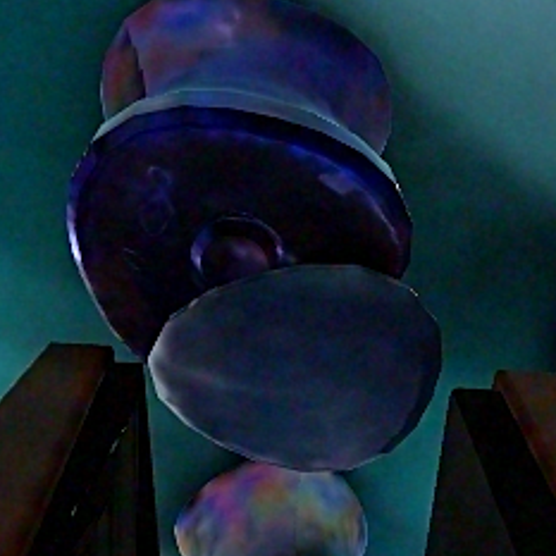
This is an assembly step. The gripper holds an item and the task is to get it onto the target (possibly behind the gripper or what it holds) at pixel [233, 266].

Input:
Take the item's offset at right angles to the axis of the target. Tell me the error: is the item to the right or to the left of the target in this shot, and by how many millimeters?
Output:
To the right, 5 millimeters

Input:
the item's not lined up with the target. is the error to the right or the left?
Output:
to the right

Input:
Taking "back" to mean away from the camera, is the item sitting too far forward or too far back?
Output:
too far back

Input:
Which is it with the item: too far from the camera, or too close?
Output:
Too far from the camera, 6 mm.

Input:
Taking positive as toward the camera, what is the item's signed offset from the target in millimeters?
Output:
-6 mm

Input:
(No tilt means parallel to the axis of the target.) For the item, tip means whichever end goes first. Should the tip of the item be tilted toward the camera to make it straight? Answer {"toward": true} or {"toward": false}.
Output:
{"toward": false}

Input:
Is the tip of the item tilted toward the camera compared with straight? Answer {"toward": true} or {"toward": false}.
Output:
{"toward": true}

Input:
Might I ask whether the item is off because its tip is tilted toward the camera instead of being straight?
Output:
Yes
